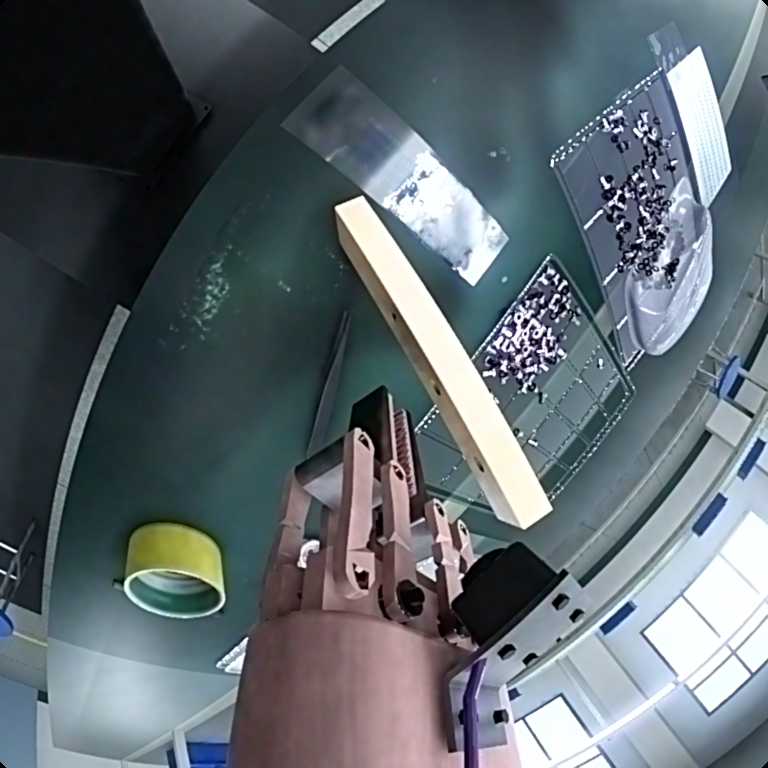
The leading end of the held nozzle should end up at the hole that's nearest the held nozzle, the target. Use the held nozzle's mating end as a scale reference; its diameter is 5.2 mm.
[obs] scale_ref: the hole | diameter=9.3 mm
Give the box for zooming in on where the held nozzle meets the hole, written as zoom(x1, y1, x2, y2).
zoom(350, 330, 450, 430)
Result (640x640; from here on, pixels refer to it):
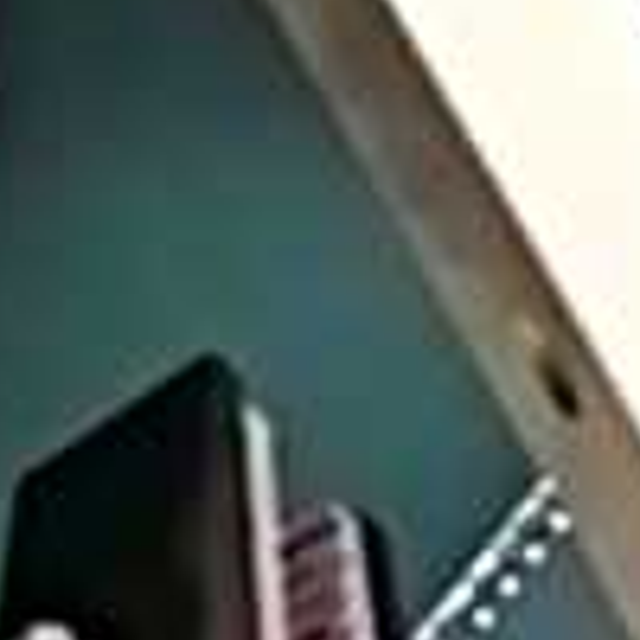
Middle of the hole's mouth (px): (548, 368)
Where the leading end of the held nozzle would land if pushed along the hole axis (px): (532, 381)
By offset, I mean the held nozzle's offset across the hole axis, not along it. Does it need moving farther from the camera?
No.
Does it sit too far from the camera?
Yes.
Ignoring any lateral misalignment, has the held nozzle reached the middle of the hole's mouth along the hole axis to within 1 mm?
No
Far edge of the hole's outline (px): (536, 375)
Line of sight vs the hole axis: 76°
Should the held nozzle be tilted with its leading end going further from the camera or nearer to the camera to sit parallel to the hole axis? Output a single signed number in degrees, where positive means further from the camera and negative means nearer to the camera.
5
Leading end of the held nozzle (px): (275, 519)
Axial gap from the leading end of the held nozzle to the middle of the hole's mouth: 23.7 mm
